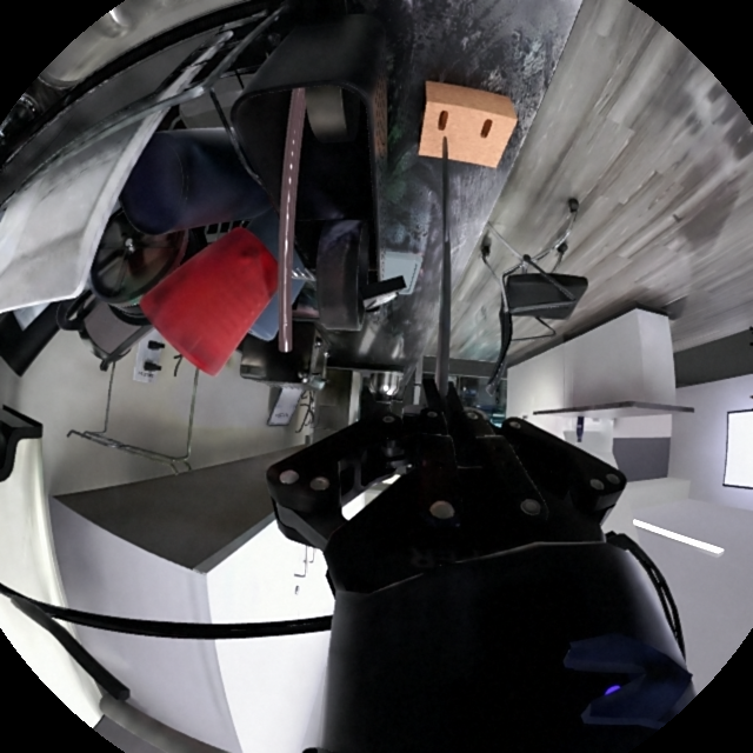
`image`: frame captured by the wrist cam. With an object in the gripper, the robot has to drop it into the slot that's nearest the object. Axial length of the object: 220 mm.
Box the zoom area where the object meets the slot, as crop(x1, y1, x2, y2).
crop(360, 80, 490, 210)
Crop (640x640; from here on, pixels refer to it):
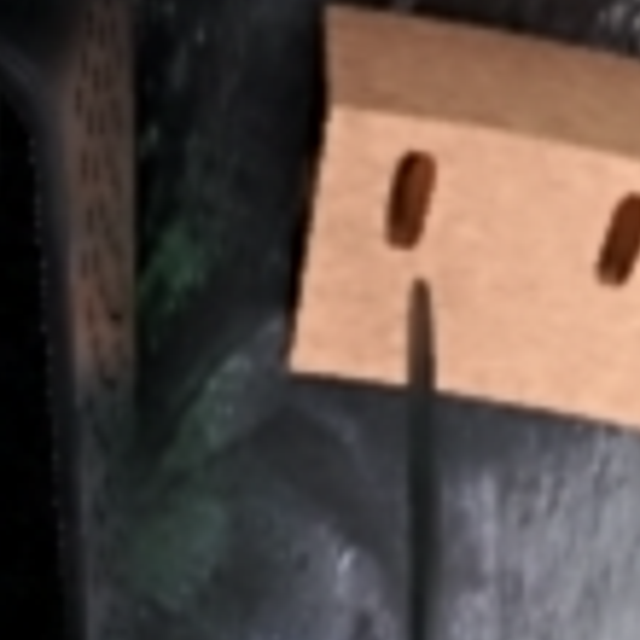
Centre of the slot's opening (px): [409, 201]
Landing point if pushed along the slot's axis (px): [409, 192]
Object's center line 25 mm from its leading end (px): [421, 390]
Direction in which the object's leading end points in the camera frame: [0.09, -0.99, 0.13]
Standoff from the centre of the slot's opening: 29.1 mm
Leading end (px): [416, 290]
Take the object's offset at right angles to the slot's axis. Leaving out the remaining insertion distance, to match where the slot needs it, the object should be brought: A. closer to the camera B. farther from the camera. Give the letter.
B
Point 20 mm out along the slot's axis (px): [413, 267]
